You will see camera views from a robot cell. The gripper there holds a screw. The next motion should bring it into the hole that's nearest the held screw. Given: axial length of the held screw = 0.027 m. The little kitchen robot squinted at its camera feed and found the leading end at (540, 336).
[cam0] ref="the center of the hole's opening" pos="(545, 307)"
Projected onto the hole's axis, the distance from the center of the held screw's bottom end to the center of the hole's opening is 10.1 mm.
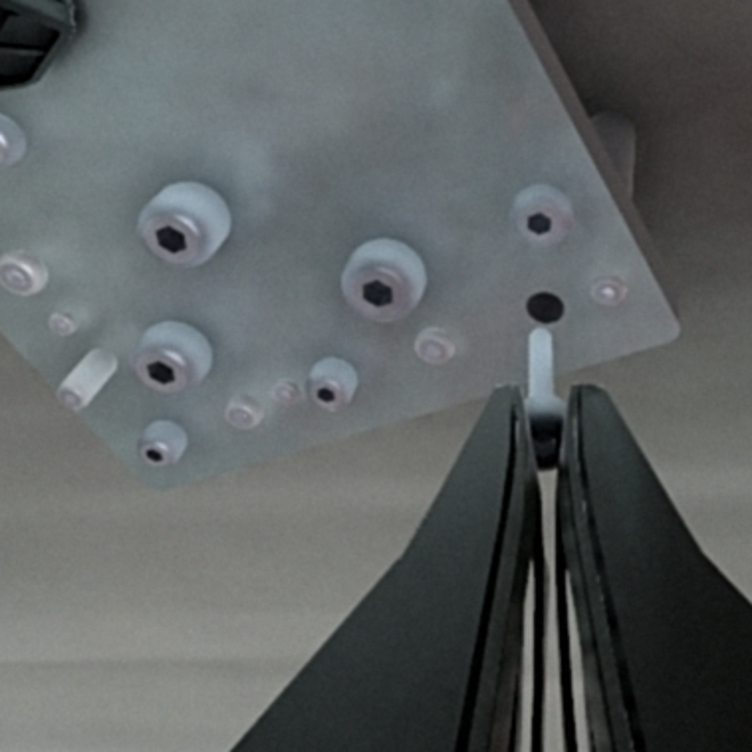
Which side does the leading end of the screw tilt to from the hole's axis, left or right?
left
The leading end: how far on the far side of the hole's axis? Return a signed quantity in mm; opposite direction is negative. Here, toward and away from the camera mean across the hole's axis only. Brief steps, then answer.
Leading end at (540, 336), hole at (545, 307)
Gap along the axis ≈ 10.1 mm
Pushed straight in, it lands at (548, 294)
Its miss has a component of 14.0 px towards the camera
Scale that way ≈ 5.02 px/mm
Offset = 14.0 / 5.02 = 2.8 mm
=> -2.8
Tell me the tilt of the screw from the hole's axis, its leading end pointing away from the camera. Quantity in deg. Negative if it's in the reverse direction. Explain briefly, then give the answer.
Leading end at (540, 336)
20 mm back along its center line: (541, 410)
If it were straight, that would be at (520, 439)
The difference has a component of 28.7 px towards the camera
At about 5.8 px/mm, that's 28.7 / 5.8 = 4.9 mm
Its back end leans asin(4.9 / 20) = 14° that way, so its leading end points away from the camera
=> 14
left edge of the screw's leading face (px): (529, 334)
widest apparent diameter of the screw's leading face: 22 px
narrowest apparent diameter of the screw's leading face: 20 px
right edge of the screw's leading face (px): (551, 337)
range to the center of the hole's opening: 13.5 cm
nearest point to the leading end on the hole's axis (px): (536, 350)
